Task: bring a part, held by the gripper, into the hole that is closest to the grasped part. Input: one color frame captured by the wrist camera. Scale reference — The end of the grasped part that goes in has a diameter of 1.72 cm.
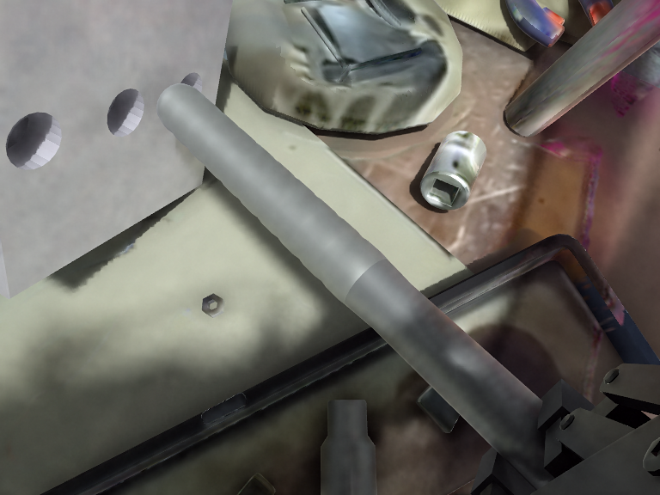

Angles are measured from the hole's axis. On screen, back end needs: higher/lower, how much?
Higher, 13°

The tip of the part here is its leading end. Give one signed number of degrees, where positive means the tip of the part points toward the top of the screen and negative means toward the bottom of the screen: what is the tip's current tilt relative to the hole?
13

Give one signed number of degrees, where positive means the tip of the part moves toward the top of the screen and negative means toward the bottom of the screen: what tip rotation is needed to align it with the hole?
-13

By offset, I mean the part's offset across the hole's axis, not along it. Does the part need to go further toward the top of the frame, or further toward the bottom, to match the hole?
Further toward the bottom

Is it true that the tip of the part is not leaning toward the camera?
Yes
